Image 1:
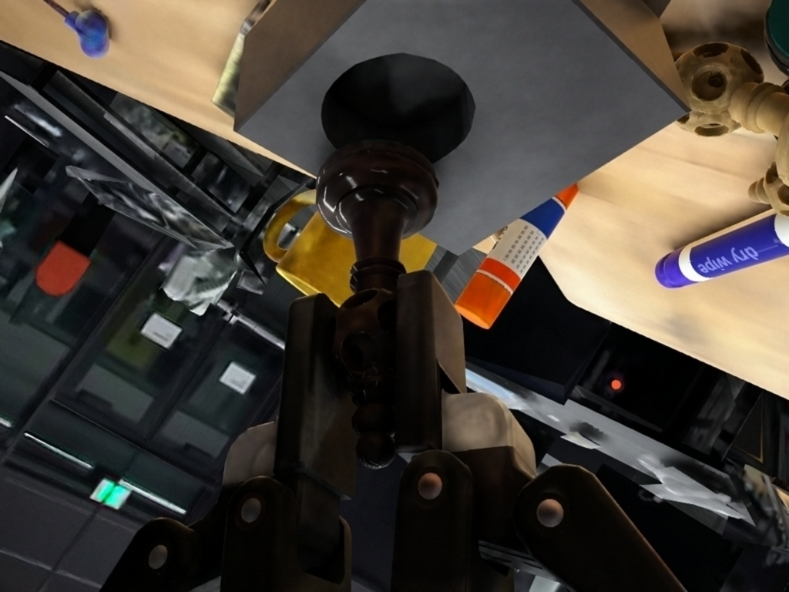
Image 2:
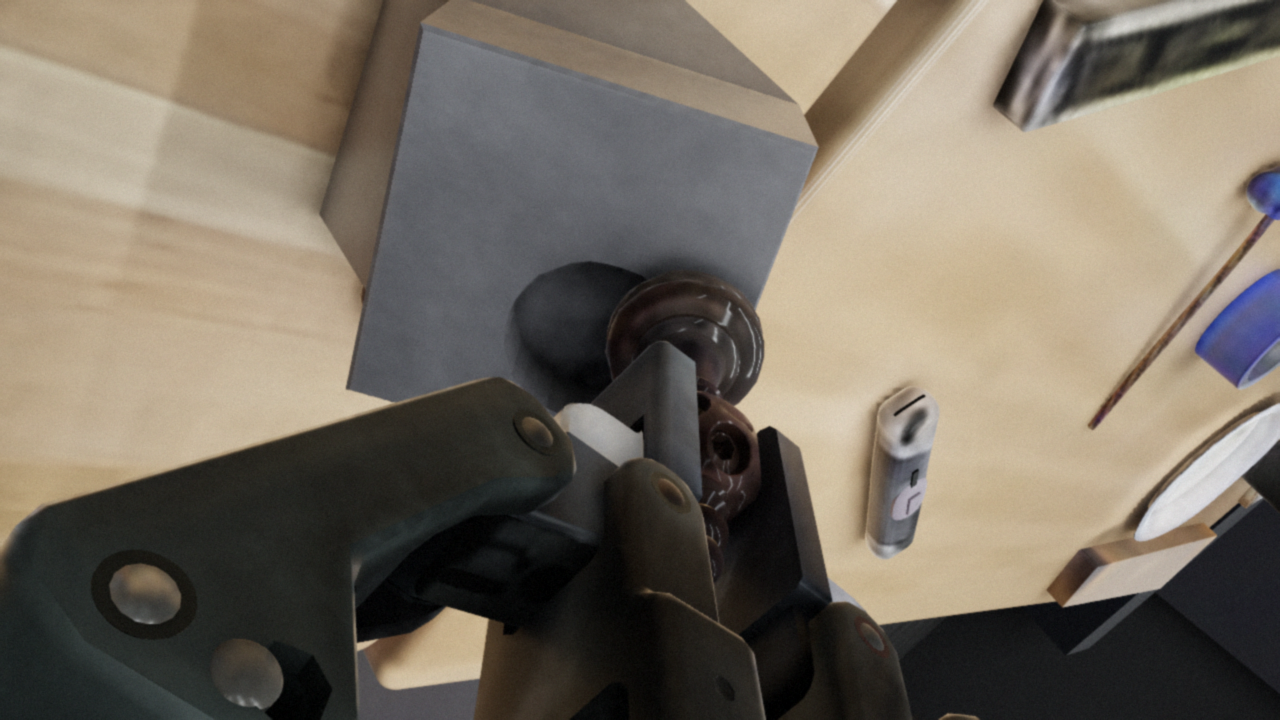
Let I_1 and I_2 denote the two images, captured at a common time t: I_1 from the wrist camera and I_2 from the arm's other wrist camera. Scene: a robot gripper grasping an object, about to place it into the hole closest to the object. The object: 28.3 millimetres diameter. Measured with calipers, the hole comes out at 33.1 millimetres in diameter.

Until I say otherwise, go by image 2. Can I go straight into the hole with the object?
No. Shift the object 17.2 mm to the left and 4.1 mm away from the viewer. Then slide it straight in.
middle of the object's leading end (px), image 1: (376, 180)
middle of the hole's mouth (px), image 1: (397, 116)
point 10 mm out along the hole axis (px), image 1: (399, 150)
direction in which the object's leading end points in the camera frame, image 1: [-0.02, -0.83, 0.55]
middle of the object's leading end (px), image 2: (684, 338)
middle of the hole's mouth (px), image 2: (591, 344)
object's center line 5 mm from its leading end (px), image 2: (684, 350)
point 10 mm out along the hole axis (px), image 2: (587, 368)
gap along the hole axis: 3.0 mm
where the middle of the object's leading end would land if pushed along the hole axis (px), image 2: (684, 331)
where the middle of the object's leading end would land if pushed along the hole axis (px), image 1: (376, 171)
